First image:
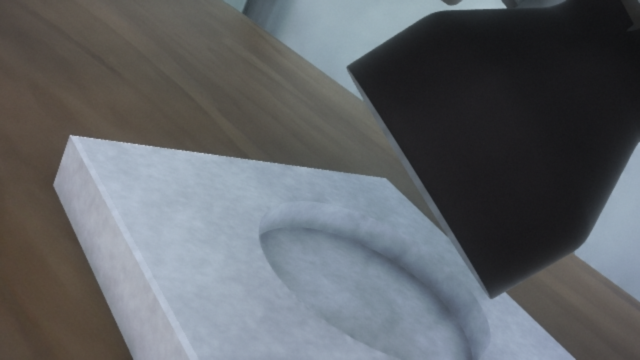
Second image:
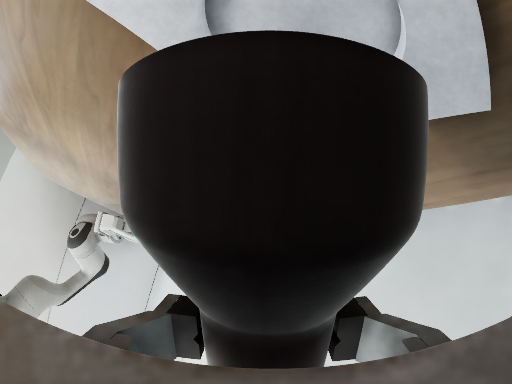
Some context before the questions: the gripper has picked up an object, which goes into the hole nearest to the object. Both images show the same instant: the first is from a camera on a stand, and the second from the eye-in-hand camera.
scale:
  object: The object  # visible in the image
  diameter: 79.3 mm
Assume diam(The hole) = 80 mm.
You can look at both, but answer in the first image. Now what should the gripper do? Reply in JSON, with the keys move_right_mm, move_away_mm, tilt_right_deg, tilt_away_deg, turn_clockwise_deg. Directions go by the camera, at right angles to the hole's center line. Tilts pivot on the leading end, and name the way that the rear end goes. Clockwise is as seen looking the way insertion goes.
{"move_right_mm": 3.3, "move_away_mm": 1.6, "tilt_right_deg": -29, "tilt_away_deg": -20, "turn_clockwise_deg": 0}
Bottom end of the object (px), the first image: x=416, y=182
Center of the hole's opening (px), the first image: x=376, y=274
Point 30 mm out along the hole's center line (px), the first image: x=421, y=195
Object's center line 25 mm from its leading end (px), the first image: x=490, y=137
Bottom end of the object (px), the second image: x=272, y=93
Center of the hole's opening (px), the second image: x=295, y=40
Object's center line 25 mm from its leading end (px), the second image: x=271, y=184
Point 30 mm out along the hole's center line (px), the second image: x=278, y=94
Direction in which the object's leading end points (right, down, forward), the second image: [0.01, -0.98, -0.18]
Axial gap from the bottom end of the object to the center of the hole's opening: 0.0334 m
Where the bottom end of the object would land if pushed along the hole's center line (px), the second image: x=293, y=32
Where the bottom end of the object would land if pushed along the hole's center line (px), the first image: x=366, y=270
